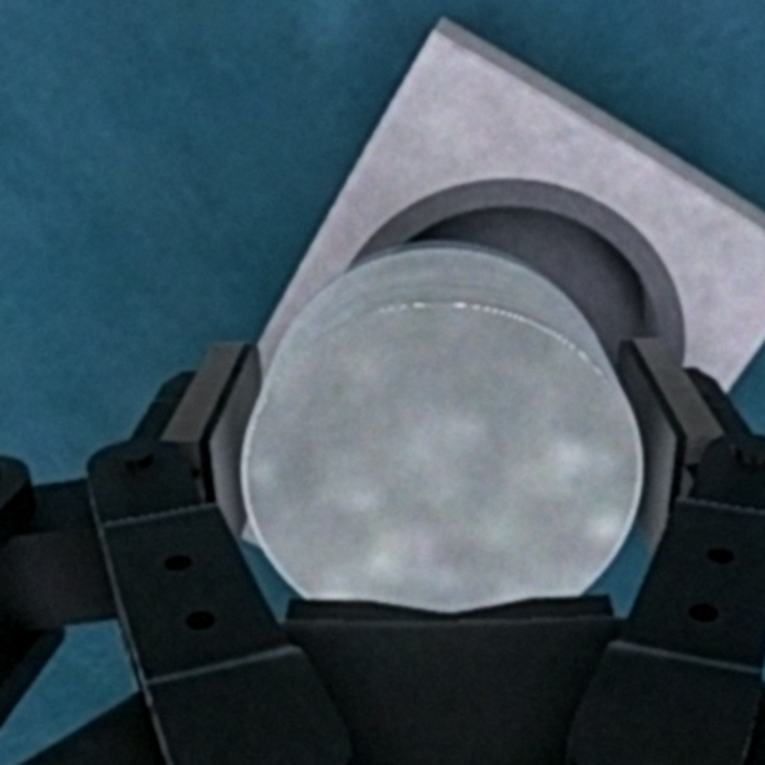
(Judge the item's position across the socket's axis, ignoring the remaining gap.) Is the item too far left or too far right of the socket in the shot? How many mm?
Left, 12 mm
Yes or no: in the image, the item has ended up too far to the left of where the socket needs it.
Yes
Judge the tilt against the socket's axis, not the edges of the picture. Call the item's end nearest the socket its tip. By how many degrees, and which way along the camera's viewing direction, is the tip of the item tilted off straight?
2.3° away from the camera
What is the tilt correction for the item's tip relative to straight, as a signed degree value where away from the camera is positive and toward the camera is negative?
-2.3°
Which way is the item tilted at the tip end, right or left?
Left
